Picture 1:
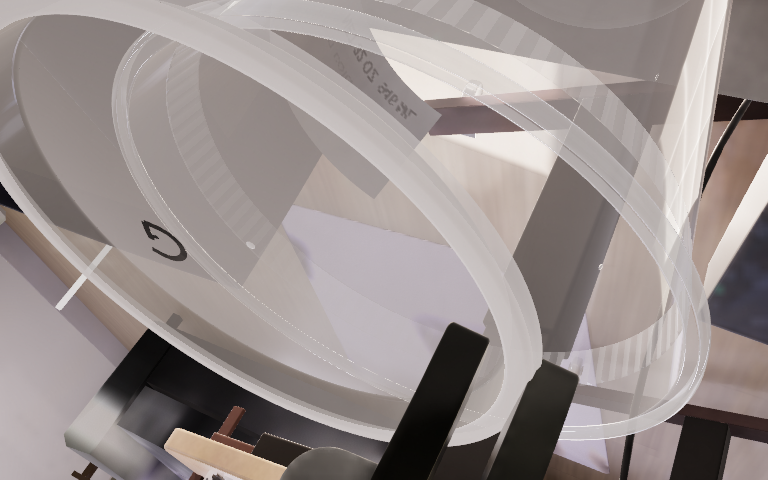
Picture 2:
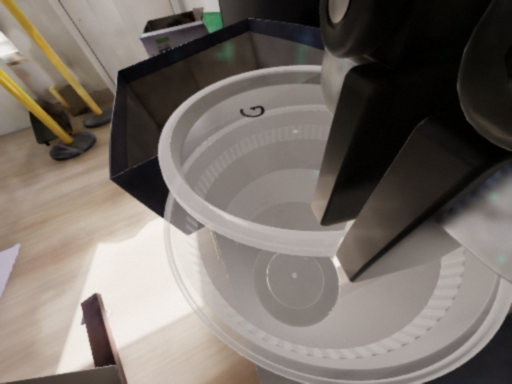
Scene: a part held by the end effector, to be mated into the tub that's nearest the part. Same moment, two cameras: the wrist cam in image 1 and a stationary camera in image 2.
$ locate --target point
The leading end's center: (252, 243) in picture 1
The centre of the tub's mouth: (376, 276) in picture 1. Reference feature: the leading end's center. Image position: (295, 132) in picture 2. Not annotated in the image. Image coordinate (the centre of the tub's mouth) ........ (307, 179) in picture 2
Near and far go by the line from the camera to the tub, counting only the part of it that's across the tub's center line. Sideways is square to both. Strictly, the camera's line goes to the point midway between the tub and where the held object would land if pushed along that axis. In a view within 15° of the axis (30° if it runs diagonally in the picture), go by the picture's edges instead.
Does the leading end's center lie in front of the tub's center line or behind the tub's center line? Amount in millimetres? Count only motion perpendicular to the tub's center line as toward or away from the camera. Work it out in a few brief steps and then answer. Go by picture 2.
Picture 2: leading end at (295, 132), tub at (307, 179)
Picture 1: leading end at (252, 243), tub at (376, 276)
Let g be the gap along the axis, d the offset away from picture 2's camera, and s the offset to the right in picture 2
s ≈ -6.5 mm
In picture 2 it looks 20.8 mm out along the axis: 0.68 g + 0.73 d + 0.05 s = 20.8
In picture 1 it looks 6.8 mm out along the axis: 0.9 g - 0.07 d - 0.44 s = 6.8
Solving: g = 6.2 mm, d = 23.2 mm
Answer: behind, 23.2 mm

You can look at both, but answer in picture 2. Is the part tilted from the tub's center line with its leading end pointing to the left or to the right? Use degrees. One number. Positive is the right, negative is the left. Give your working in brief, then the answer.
Leading end at (295, 132)
10 mm back along its center line: (297, 111)
If it were straight, that would be at (296, 111)
The difference has a component of 1.4 px to the right
At about 2.47 px/mm, that's 1.4 / 2.47 = 0.6 mm
Its back end leans asin(0.6 / 10) = 3° that way, so its leading end points to the left
Answer: -3
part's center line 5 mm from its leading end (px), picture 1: (237, 262)
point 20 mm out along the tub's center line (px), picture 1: (324, 362)
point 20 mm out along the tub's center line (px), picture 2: (313, 137)
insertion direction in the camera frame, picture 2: [0.13, 0.62, 0.77]
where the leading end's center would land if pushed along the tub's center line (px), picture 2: (295, 143)
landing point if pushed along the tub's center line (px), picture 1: (269, 219)
